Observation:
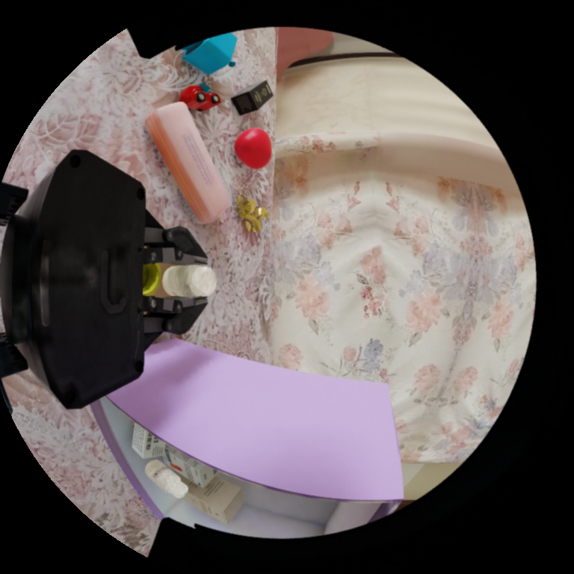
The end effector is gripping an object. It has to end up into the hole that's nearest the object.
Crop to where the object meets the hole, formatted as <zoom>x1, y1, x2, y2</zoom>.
<zoom>100, 220, 220, 340</zoom>
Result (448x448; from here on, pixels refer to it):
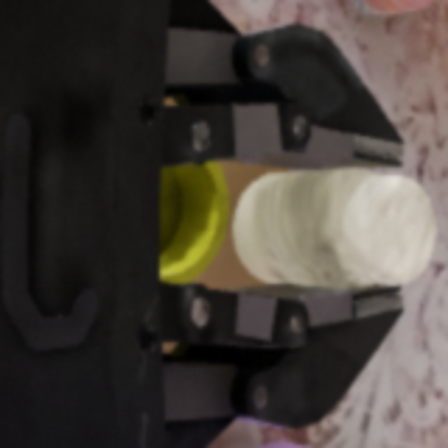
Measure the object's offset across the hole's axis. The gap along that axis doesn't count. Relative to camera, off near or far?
Far
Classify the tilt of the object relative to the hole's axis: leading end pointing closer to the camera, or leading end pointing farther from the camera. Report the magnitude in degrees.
Farther, 1°
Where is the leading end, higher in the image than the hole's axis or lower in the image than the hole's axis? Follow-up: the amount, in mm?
Lower, 1 mm
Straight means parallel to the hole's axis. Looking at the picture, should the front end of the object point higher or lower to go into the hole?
higher
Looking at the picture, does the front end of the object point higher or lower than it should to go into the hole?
lower
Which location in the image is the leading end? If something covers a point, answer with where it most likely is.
(274, 228)
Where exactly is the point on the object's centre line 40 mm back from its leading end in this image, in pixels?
(389, 230)
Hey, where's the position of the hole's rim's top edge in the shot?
(176, 145)
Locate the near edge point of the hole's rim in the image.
(111, 203)
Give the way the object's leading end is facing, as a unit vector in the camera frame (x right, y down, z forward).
[-0.92, -0.03, 0.40]
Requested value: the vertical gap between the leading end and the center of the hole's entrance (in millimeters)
13 mm
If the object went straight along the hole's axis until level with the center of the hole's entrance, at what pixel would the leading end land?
(244, 224)
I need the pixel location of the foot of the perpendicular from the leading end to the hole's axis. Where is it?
(194, 214)
